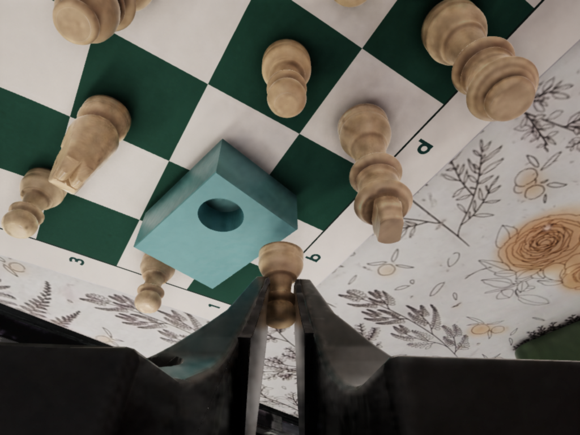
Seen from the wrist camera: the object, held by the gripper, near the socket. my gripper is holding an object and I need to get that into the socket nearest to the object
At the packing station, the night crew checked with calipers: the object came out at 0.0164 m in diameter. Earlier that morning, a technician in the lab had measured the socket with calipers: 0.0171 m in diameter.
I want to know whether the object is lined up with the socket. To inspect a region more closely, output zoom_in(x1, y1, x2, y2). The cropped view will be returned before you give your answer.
zoom_in(140, 110, 400, 370)
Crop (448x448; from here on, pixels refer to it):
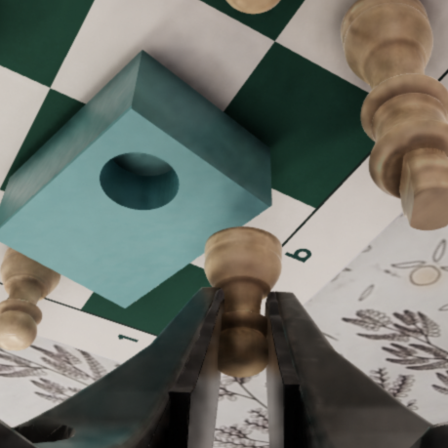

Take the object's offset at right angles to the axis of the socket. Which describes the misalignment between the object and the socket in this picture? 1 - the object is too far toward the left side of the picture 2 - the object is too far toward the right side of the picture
2

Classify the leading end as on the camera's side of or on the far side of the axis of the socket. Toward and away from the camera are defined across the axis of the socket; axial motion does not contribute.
far side

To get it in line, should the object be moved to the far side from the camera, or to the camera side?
To the camera side, 4.5 mm.

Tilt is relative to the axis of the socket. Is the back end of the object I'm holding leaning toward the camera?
No.

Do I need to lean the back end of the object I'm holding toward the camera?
Yes.
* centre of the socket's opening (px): (139, 182)
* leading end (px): (243, 246)
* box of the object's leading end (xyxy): [204, 225, 282, 266]
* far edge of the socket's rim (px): (139, 210)
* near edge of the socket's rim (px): (139, 152)
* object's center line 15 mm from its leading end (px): (241, 310)
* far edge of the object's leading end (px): (239, 266)
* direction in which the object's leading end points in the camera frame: [0.01, -0.80, 0.60]
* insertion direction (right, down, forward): [-0.01, -0.69, 0.73]
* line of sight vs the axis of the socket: 44°
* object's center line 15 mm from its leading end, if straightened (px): (243, 304)
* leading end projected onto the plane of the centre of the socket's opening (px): (243, 205)
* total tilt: 10°
